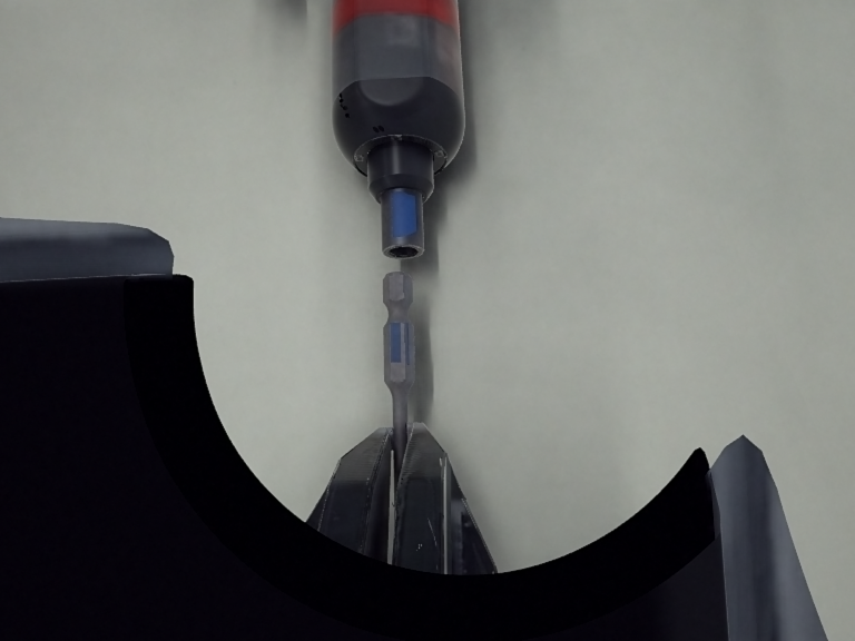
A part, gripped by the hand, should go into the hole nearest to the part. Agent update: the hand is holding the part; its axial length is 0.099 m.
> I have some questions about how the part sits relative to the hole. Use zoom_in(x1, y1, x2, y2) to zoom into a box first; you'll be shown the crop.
zoom_in(270, 210, 460, 400)
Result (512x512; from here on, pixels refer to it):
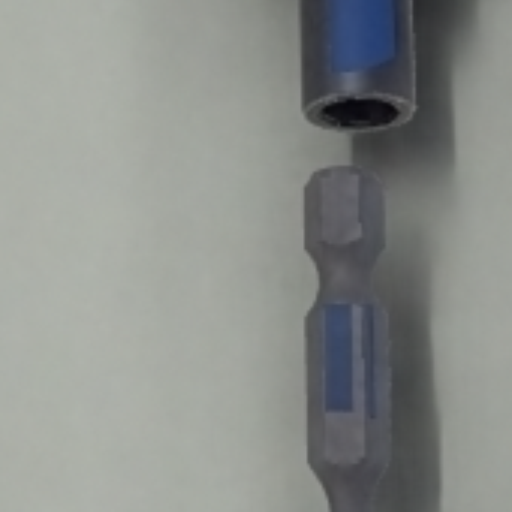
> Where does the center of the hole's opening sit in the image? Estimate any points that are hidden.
(359, 114)
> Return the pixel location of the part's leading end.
(343, 174)
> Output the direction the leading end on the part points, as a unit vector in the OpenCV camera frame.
[-0.03, -0.98, 0.21]
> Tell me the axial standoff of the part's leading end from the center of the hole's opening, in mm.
6.2 mm
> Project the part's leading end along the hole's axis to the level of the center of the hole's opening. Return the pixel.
(341, 107)
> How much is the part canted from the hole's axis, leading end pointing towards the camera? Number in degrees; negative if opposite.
1
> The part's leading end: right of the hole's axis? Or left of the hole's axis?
Left
